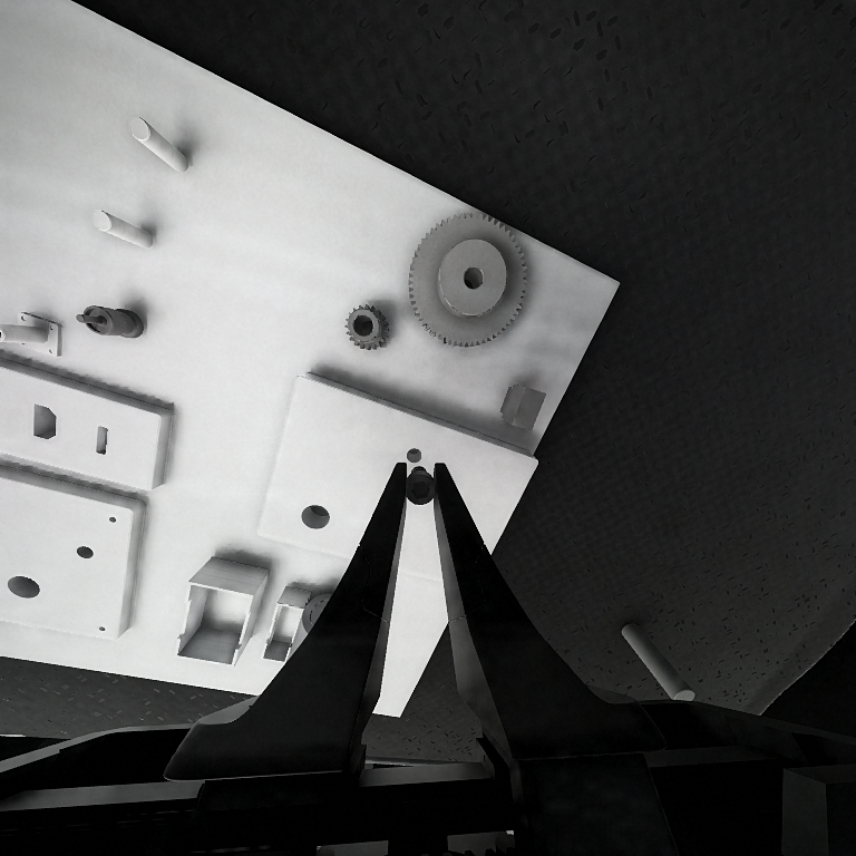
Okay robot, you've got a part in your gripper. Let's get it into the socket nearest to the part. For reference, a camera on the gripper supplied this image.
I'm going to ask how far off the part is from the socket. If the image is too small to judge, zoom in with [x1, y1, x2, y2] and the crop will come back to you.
[370, 400, 490, 520]
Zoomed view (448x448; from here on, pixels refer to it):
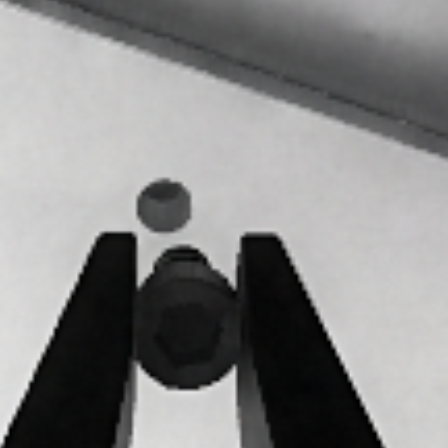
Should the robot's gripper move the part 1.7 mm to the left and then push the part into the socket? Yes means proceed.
No. Tilt the part's tail end 13° further from the camera, pivoting on its leading end. Then make that move, and push it straight in.
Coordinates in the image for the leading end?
(181, 273)
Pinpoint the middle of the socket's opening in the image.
(165, 206)
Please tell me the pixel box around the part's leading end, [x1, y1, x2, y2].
[152, 244, 211, 302]
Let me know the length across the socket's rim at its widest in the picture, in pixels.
56
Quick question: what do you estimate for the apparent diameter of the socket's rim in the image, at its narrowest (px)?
52
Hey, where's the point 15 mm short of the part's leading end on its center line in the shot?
(184, 302)
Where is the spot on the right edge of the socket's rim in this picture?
(193, 204)
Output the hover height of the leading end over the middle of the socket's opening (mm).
25.3
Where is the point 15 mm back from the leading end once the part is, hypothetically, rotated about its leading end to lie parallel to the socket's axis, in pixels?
(186, 328)
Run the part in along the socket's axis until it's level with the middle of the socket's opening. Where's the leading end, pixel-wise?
(175, 204)
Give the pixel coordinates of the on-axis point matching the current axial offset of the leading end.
(169, 276)
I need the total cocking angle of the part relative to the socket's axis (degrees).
13
